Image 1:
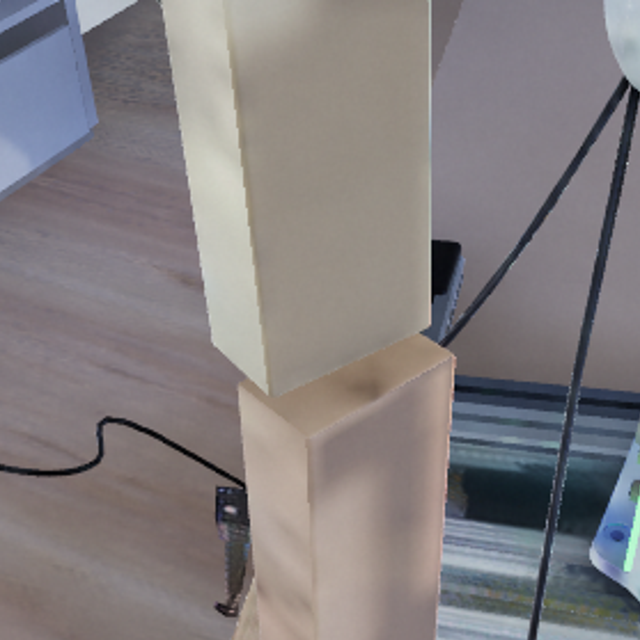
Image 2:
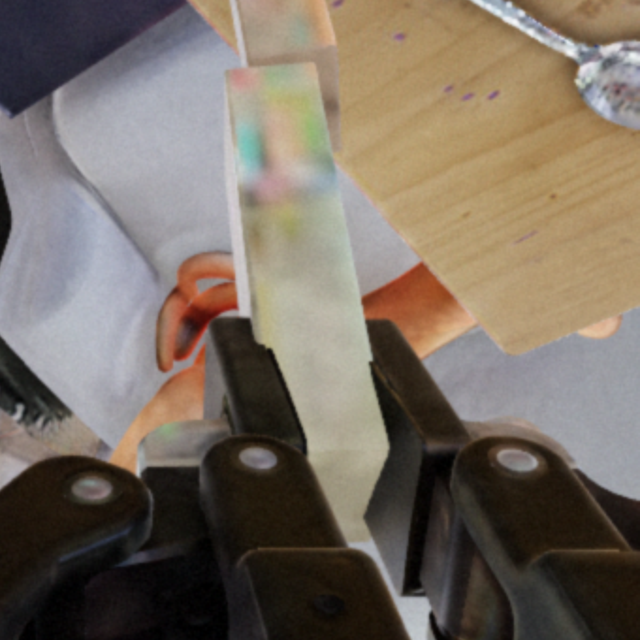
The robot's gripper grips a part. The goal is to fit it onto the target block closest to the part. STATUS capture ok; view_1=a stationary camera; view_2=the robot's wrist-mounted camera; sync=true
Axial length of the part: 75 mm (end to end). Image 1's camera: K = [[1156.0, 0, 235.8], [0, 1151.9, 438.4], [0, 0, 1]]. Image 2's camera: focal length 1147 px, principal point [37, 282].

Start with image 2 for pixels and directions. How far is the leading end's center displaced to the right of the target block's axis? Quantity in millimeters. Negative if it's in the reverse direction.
-5.2
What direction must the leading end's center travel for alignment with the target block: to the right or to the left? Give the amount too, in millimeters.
5.2 mm right
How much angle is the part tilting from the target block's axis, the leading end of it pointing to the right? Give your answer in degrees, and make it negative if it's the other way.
1.1
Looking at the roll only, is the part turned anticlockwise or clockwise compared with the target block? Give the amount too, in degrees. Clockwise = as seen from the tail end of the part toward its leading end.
5.9° clockwise
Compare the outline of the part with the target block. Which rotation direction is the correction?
Counterclockwise
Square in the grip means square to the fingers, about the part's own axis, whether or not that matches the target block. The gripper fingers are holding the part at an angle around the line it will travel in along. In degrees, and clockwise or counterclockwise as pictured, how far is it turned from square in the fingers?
7.0 degrees, counterclockwise
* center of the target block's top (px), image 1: [346, 368]
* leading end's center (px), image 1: [321, 336]
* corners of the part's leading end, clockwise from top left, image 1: [211, 345], [365, 279], [432, 328], [271, 401]
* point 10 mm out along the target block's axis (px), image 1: [345, 304]
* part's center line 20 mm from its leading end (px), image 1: [313, 202]
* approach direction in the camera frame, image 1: [0.08, 0.75, 0.66]
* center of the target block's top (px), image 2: [296, 108]
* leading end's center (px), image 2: [267, 120]
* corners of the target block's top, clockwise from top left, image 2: [246, 59], [338, 43], [342, 153], [258, 166]
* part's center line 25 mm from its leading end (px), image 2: [283, 224]
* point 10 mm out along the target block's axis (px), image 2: [304, 146]
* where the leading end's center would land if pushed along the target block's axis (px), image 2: [266, 112]
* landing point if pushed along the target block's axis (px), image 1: [321, 349]
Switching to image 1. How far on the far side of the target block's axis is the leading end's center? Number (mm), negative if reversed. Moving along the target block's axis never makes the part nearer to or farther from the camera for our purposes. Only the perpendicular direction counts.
4.2
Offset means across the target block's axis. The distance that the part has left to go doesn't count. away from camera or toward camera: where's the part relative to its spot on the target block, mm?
away from camera, 4.2 mm
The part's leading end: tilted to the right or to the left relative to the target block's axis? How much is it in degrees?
1.0° right
